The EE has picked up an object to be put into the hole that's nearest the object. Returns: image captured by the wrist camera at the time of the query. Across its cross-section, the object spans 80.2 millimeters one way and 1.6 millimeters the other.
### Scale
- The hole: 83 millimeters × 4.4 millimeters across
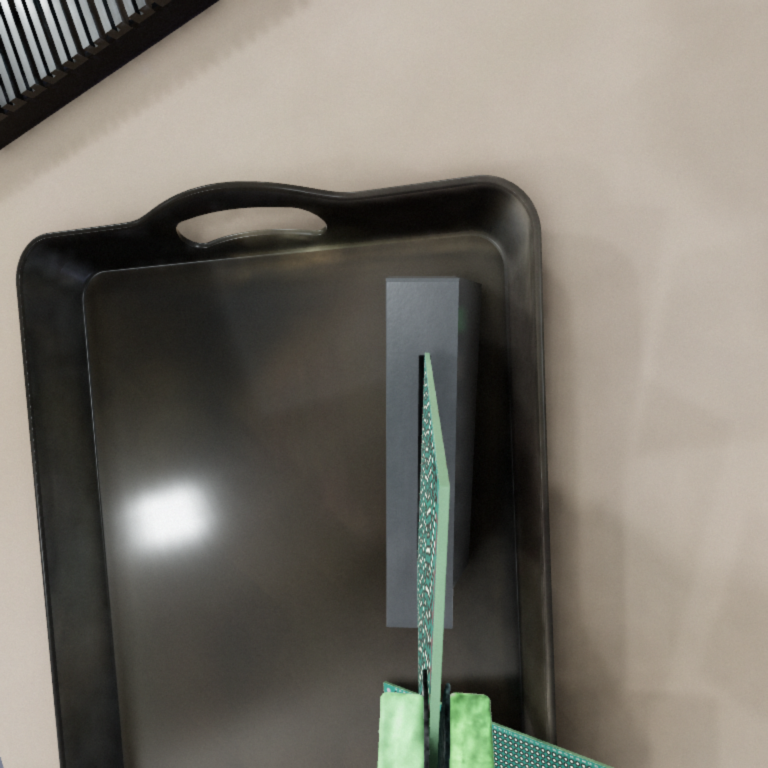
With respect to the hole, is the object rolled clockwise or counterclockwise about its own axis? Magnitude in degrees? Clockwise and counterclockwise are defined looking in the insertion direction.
1.4° clockwise

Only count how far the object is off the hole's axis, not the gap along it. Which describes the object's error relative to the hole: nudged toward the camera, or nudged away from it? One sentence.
It's nudged toward the camera.

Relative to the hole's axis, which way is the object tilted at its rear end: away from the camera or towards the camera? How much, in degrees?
1.1° away
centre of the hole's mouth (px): x=423, y=467
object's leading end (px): x=423, y=466
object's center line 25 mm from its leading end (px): x=424, y=494
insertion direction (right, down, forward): [0.05, -0.20, 0.98]
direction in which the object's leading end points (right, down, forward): [0.04, -0.22, 0.98]
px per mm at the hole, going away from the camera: 2.6
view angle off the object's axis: 19.8°
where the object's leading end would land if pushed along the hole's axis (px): x=422, y=456
